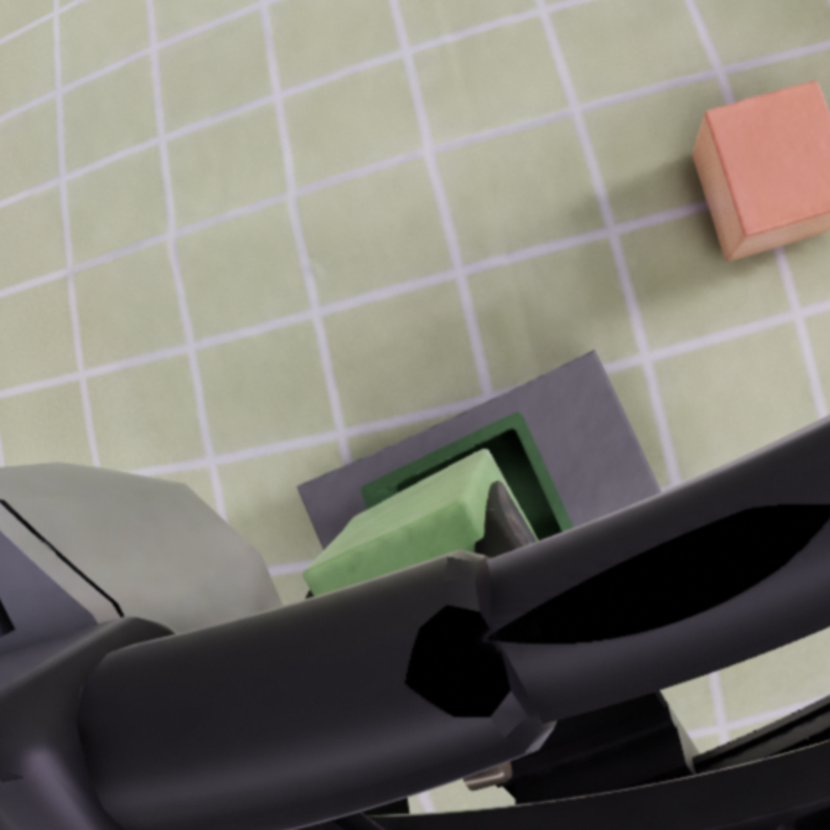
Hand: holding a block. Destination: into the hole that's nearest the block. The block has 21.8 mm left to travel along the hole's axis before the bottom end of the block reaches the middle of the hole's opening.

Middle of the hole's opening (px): (472, 532)
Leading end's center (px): (454, 549)
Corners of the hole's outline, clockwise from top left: (369, 490), (514, 426), (580, 571), (432, 630)
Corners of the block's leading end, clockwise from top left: (349, 513), (486, 446), (561, 581), (423, 640)
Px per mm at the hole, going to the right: 4.0
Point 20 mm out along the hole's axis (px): (457, 546)
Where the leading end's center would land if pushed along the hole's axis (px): (471, 533)
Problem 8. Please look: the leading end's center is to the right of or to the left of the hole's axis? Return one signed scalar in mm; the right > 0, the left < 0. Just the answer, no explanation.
-0.4
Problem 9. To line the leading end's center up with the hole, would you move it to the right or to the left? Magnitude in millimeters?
0.4 mm right
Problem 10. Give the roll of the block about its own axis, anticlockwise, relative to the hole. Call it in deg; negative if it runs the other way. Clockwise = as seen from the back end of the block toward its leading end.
3
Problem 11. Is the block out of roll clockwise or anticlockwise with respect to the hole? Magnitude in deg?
3 degrees anticlockwise
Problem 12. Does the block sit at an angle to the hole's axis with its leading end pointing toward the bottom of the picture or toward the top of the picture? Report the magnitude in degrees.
9 degrees up
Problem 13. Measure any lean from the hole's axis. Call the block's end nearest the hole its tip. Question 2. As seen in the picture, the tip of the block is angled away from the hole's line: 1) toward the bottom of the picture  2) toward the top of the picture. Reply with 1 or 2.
2
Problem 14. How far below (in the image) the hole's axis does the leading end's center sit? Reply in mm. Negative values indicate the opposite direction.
0.2
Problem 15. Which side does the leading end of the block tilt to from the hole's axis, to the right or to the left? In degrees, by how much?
1 degree left
